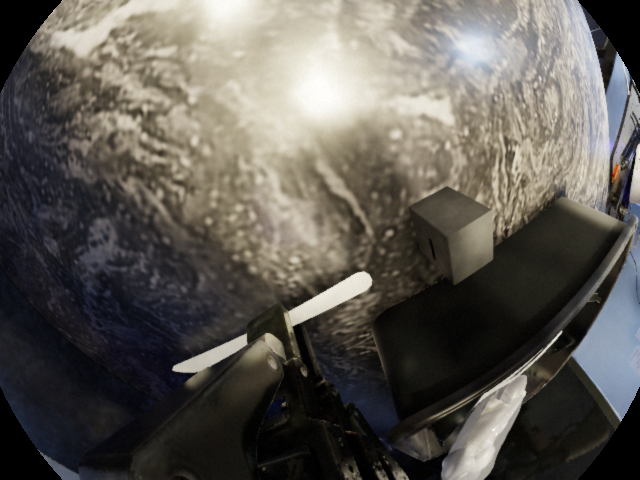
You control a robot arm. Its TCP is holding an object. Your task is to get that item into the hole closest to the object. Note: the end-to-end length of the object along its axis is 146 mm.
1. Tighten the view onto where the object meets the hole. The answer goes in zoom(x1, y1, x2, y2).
zoom(250, 150, 470, 370)
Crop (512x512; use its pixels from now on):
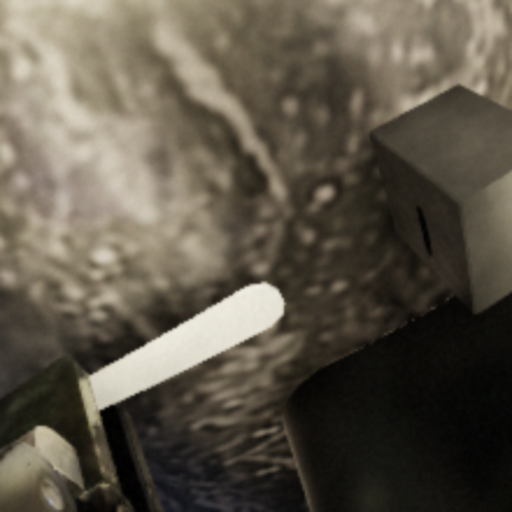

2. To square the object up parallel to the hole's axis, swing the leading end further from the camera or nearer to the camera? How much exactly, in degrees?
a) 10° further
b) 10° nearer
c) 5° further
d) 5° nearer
c

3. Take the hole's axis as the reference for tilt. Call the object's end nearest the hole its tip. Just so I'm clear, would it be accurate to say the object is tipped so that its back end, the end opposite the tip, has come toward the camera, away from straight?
No
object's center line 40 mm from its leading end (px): (117, 385)
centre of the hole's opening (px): (425, 232)
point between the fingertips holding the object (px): (60, 407)
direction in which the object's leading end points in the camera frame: [0.84, -0.52, -0.14]
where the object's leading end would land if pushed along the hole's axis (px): (417, 219)

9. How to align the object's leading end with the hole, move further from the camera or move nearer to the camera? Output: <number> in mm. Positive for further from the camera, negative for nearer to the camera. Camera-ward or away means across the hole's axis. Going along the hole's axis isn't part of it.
-0.3

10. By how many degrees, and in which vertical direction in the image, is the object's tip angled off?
3° up

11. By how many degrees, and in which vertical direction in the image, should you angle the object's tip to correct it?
3° down
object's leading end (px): (280, 294)
